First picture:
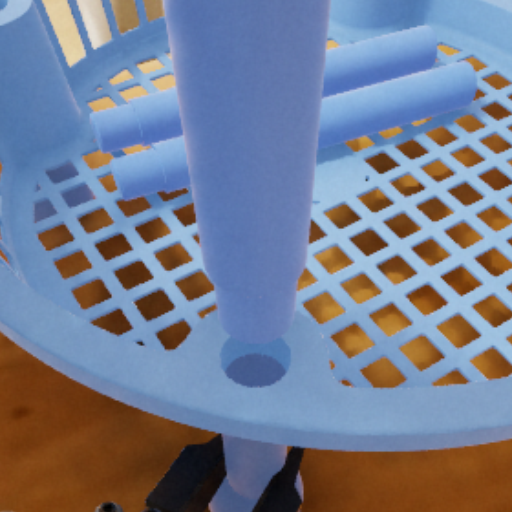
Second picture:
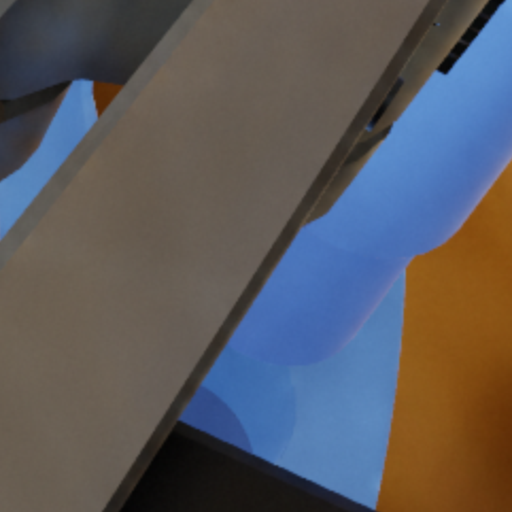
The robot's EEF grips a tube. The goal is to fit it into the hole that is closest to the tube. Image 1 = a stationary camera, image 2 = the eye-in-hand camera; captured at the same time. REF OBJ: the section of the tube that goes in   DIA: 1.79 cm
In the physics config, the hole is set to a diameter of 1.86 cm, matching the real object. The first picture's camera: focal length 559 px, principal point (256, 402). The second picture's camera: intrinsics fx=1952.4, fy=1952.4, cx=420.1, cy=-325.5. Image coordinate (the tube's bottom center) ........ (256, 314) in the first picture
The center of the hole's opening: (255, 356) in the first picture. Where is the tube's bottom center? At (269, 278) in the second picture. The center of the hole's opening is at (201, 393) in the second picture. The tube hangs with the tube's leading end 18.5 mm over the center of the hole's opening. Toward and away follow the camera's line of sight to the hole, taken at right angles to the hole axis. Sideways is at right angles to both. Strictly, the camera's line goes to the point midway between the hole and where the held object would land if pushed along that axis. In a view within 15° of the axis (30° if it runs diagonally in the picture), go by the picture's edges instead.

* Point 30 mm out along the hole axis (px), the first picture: (255, 279)
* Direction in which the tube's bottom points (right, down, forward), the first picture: [0.02, 0.45, 0.89]
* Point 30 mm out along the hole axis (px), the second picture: (306, 203)
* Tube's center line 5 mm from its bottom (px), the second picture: (290, 247)
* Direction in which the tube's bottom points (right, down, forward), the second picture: [-0.41, 0.72, 0.56]
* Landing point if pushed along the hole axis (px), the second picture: (206, 391)
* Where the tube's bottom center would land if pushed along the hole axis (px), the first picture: (256, 358)
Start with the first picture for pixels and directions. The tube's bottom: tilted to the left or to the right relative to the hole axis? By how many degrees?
1 deg right
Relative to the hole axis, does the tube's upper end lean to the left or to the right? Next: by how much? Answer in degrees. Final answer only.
1 deg left
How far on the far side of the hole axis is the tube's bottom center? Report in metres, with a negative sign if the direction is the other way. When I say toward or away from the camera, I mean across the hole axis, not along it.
-0.0005
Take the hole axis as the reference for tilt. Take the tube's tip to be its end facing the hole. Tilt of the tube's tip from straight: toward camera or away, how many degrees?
Away, 3°
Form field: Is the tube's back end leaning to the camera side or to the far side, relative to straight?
The back end leans 3° to the camera side.
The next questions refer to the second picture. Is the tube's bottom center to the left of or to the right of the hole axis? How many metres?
0.0004 m right
